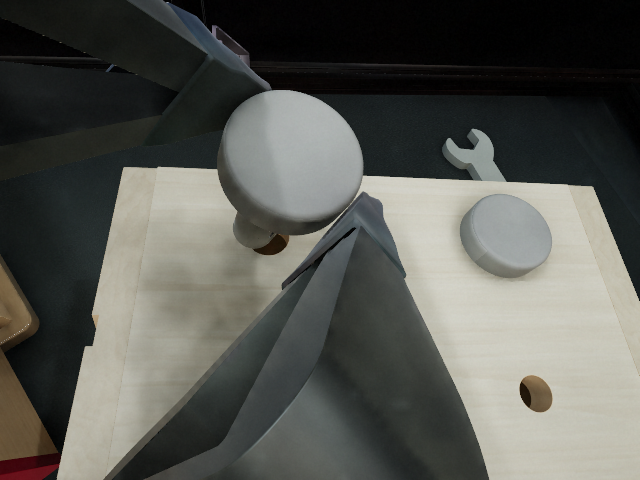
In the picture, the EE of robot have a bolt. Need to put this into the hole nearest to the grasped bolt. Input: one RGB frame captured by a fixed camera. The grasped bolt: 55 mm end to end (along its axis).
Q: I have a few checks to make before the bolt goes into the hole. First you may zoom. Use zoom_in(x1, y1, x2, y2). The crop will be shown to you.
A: zoom_in(110, 120, 350, 360)
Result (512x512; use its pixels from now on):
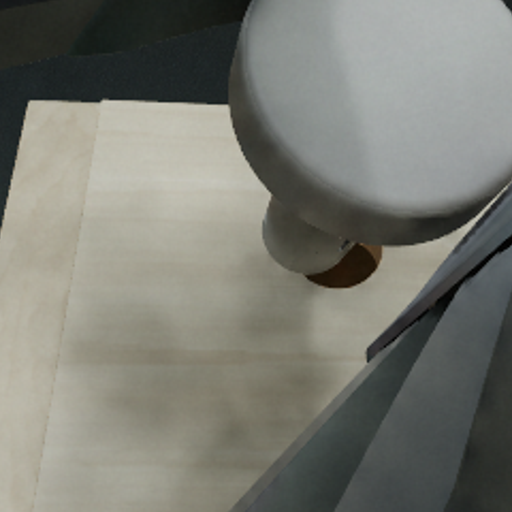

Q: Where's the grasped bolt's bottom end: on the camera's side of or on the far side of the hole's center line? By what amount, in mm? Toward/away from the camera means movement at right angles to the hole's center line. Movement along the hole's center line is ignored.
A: Camera's side, 3 mm

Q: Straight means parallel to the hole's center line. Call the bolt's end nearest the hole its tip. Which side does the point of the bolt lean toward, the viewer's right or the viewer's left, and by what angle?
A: The viewer's left, 12°

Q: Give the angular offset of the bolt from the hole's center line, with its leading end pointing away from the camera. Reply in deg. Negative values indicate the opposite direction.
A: +8

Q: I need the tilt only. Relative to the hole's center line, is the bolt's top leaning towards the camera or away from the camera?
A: Towards

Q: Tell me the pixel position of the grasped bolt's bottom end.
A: (305, 233)

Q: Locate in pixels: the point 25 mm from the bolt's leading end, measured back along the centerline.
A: (339, 174)

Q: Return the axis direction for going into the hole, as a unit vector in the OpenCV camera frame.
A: [-0.13, 0.43, 0.89]

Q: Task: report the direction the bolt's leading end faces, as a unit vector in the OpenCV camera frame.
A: [-0.34, 0.30, 0.89]

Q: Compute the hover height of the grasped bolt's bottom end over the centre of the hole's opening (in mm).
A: 11 mm

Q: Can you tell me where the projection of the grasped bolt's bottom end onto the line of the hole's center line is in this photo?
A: (338, 219)
